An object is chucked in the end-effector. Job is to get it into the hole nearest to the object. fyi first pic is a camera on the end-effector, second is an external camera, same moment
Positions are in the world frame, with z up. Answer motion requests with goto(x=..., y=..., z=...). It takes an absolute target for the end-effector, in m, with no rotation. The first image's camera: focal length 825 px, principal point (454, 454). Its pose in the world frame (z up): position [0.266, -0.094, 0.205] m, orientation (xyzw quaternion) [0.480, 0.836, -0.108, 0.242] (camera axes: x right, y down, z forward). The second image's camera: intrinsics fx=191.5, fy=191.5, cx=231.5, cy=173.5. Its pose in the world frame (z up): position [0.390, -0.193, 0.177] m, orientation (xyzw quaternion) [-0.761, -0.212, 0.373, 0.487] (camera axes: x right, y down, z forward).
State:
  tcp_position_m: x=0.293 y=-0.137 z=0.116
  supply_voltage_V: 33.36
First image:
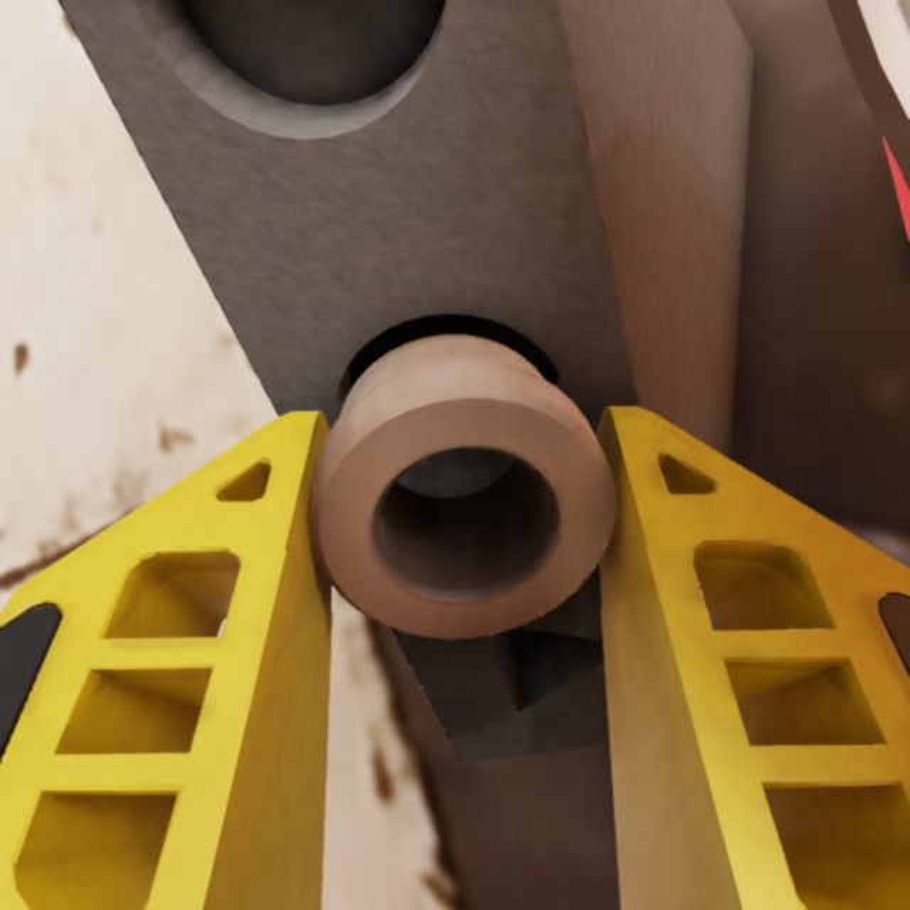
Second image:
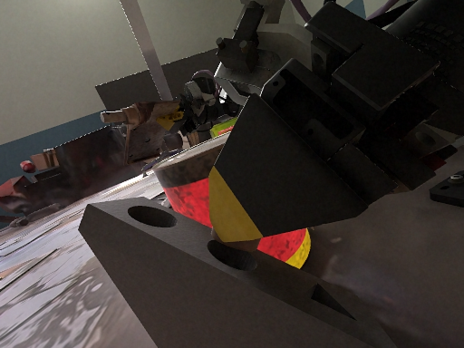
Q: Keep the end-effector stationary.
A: goto(x=0.293, y=-0.137, z=0.116)
